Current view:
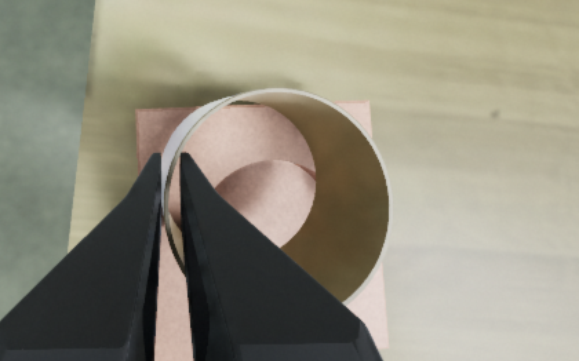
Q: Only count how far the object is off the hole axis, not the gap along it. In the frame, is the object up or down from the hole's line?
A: It's up from the line in the frame.

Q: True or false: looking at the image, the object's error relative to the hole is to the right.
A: False

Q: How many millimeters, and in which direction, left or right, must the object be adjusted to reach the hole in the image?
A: 18.1 mm, right

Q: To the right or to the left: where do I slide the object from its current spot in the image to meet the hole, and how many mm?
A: To the right, 18.1 mm
